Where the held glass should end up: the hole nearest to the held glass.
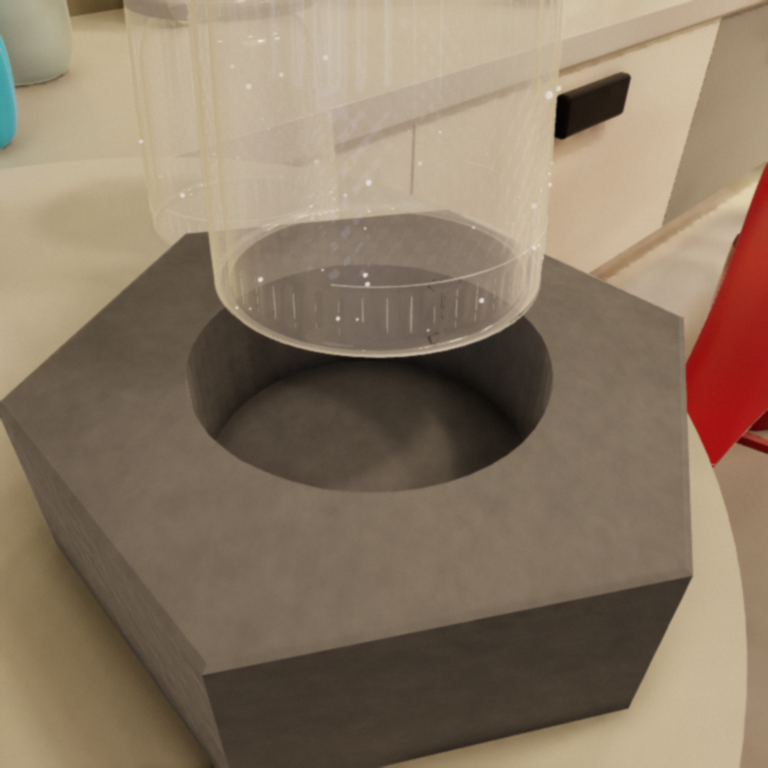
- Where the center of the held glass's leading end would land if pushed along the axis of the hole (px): [378, 288]
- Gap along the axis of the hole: 5.5 mm
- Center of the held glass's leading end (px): [378, 270]
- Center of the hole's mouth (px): [370, 355]
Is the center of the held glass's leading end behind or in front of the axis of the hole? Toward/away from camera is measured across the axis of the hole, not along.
Behind
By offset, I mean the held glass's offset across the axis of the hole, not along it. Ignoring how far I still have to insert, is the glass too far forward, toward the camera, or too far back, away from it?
It's too far back.
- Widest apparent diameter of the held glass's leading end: 324 px
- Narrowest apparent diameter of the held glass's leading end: 153 px
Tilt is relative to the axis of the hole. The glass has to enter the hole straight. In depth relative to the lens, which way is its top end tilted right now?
Away from the lens
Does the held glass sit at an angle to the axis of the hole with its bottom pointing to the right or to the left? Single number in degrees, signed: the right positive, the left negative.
1
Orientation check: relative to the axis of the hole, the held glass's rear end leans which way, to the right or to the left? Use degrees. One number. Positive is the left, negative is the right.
1
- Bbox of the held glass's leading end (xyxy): [215, 208, 538, 360]
